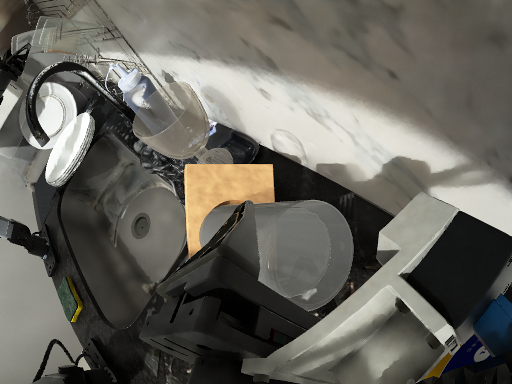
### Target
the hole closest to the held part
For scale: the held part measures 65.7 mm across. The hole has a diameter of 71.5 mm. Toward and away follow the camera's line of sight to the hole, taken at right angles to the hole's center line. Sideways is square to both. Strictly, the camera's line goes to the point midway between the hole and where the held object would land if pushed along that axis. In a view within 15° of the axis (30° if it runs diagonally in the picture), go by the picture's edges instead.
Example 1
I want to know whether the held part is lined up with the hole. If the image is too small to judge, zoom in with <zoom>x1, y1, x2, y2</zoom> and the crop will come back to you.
<zoom>130, 90, 360, 320</zoom>
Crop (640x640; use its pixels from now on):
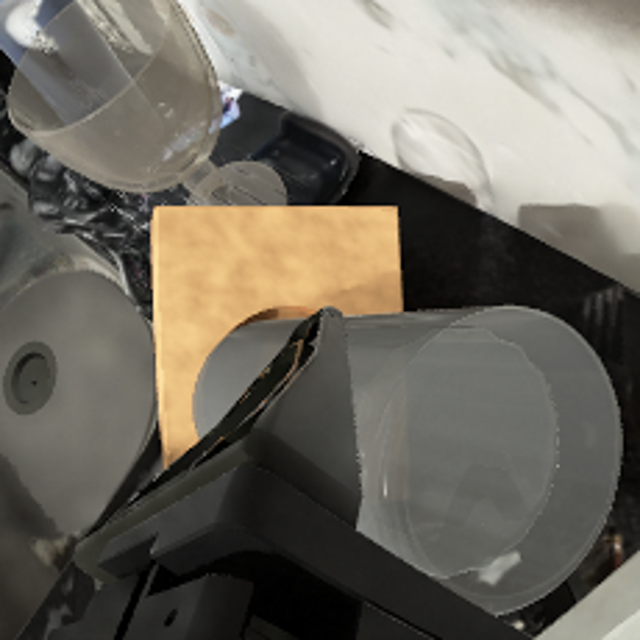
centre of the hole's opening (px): (292, 396)
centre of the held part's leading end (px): (275, 404)
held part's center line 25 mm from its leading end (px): (298, 411)
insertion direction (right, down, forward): [-0.34, 0.06, 0.94]
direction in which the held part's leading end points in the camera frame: [-0.43, 0.08, 0.90]
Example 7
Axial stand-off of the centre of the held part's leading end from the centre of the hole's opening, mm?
Can't tell exactly at this size: roughly 0 to 24 mm. A closer look would settle it.
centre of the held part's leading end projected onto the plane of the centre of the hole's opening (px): (273, 403)
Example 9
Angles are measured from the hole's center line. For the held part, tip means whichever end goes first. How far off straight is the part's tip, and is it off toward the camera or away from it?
4°, toward the camera
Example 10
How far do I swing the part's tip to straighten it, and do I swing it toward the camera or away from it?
4°, away from the camera
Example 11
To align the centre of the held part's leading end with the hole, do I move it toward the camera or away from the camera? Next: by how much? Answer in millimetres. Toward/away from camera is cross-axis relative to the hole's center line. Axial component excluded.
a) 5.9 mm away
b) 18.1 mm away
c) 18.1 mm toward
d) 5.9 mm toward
a
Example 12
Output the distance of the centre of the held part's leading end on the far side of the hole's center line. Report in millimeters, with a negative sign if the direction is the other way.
-5.9
